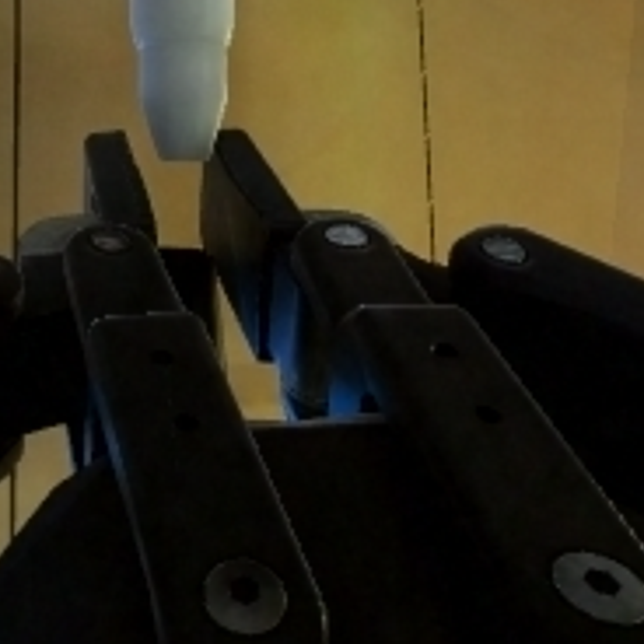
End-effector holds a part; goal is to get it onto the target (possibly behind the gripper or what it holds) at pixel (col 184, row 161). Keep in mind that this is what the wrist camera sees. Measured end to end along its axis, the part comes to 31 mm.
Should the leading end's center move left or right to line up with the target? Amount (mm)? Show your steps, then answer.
Leading end at (168, 252), target at (184, 161)
Gap along the axis ≈ 15.1 mm
Pushed straight on, it lands at (167, 162)
Its miss has a component of 17.4 px left
Scale that way ≈ 6.05 px/mm
Offset = 17.4 / 6.05 = 2.9 mm
=> right, 2.9 mm
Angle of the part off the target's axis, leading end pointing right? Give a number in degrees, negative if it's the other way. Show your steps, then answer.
Leading end at (168, 252)
10 mm back along its center line: (169, 313)
If it were straight, that would be at (169, 314)
The difference has a component of 0.1 px left
At about 6.08 px/mm, that's 0.1 / 6.08 = 0.0 mm
Its rear end leans asin(0.0 / 10) = 0° that way
=> 0
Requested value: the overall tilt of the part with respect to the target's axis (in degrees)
5°
